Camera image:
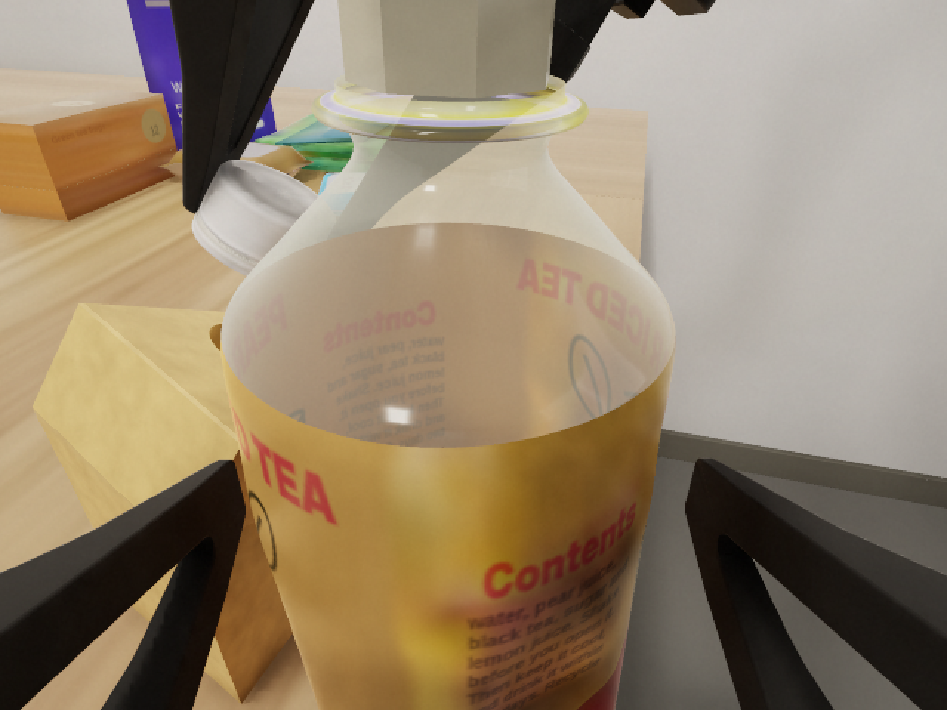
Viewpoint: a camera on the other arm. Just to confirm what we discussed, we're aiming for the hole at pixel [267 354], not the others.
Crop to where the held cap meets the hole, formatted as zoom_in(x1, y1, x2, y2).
zoom_in(0, 40, 520, 560)
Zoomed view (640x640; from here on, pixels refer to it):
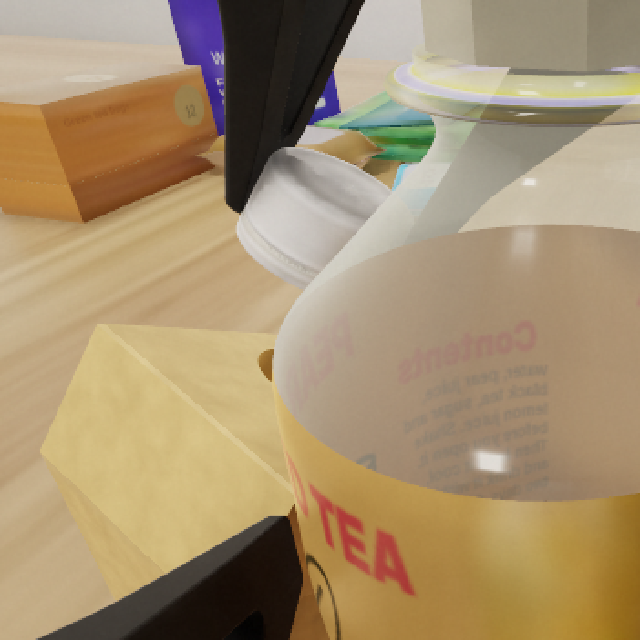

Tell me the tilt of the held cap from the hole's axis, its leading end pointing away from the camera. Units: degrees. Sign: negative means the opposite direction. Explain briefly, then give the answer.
If it were straight, the held cap would be seen about 77° from end-on
It's seen about 64° from end-on
Its tail end leans 77 - 64 = 13° towards the camera, so its leading end points away from the camera
Answer: 13

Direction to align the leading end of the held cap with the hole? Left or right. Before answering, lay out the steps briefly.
Leading end at (315, 256), hole at (329, 386)
Gap along the axis ≈ 31.7 mm
Pushed straight in, it lands at (247, 388)
Its miss has a component of 70.6 px left
Scale that way ≈ 4.75 px/mm
Offset = 70.6 / 4.75 = 14.9 mm
Answer: Right

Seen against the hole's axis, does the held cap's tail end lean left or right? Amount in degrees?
Left, 1°

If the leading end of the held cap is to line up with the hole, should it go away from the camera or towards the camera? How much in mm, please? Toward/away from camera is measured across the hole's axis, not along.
Away, 20.5 mm

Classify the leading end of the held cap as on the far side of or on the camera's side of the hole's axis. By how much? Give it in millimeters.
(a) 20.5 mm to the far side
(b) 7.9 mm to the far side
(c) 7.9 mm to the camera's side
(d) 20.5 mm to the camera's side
d
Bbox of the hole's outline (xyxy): [257, 348, 393, 426]
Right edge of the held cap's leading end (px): (385, 292)
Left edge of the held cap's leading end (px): (240, 218)
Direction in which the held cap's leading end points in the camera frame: [-0.54, 0.74, 0.41]
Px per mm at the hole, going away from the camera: 1.5
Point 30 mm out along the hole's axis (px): (386, 279)
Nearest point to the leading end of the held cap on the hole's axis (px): (390, 272)
